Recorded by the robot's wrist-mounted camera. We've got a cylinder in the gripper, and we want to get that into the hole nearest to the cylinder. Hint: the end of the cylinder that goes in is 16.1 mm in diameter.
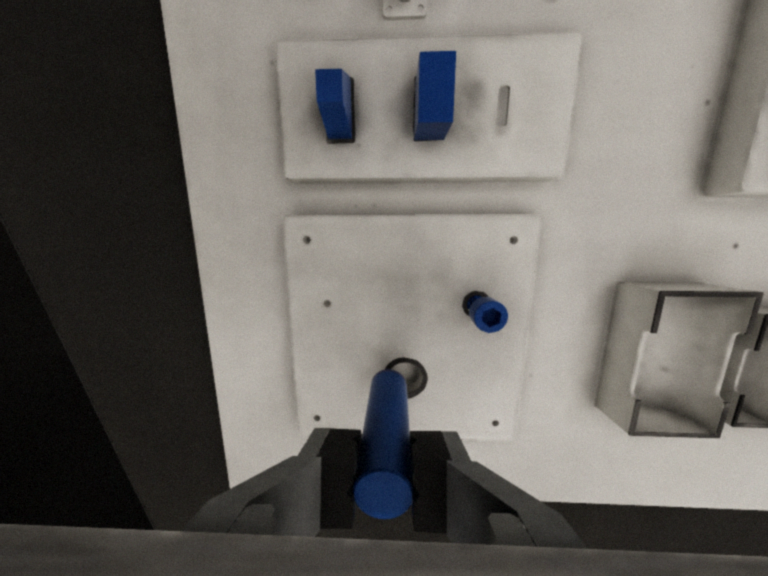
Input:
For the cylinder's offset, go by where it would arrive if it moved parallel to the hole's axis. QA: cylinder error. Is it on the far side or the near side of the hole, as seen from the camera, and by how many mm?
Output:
Near side, 3 mm
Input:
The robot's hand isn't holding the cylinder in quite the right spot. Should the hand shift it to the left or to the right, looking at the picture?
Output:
It should shift it to the right.
